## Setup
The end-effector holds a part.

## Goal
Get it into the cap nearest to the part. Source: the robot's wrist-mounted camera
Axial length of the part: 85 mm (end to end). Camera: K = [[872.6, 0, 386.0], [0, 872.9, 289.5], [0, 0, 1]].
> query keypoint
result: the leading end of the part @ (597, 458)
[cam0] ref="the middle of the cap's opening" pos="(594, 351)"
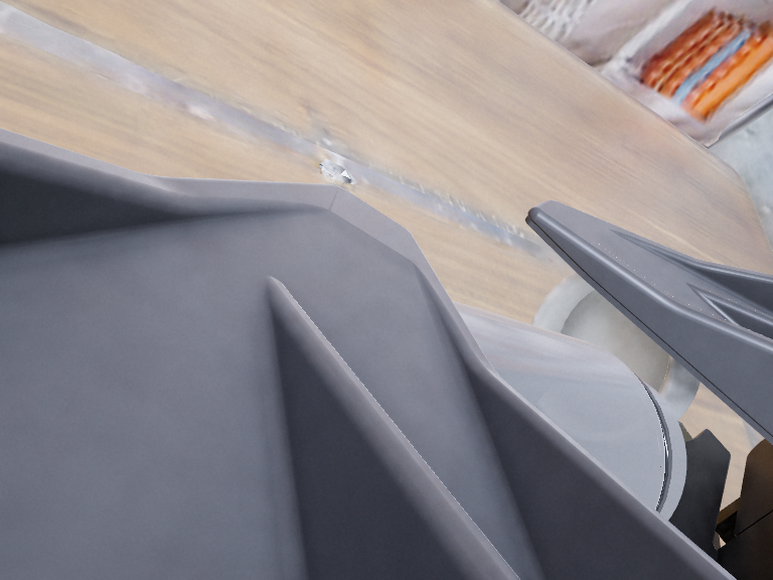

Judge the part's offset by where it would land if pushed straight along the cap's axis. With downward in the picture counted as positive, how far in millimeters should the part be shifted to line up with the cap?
-19 mm
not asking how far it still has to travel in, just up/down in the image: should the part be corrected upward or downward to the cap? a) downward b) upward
b
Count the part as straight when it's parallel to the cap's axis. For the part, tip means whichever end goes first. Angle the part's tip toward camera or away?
toward
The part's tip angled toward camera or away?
away
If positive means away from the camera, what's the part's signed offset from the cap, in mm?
-17 mm
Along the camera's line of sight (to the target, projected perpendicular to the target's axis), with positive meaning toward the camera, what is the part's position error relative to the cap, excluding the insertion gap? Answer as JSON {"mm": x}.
{"mm": 17}
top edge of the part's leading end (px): (611, 368)
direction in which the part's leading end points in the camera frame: [0.64, 0.19, 0.74]
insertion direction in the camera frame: [0.73, 0.18, 0.66]
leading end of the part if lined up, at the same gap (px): (532, 337)
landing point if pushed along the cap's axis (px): (659, 463)
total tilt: 6.6°
